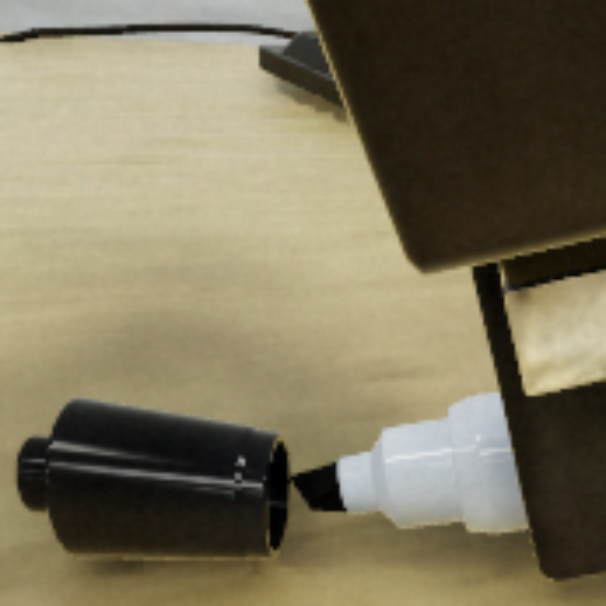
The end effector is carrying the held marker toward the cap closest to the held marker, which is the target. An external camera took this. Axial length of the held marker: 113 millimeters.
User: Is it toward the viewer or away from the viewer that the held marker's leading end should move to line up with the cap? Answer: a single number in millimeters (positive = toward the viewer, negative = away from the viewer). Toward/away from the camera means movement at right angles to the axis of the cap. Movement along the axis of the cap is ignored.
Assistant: 2.2
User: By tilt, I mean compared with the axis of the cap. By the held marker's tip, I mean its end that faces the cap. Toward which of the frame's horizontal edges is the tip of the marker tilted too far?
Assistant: Toward the bottom edge
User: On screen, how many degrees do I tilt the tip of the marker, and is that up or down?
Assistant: 13.5°, up
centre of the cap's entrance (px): (278, 496)
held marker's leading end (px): (291, 489)
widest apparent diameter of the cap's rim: 109 px
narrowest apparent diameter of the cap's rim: 21 px
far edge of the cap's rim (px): (288, 497)
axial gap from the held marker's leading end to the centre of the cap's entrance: 1.0 mm
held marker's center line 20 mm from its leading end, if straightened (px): (454, 504)
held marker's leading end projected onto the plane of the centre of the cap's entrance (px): (282, 488)
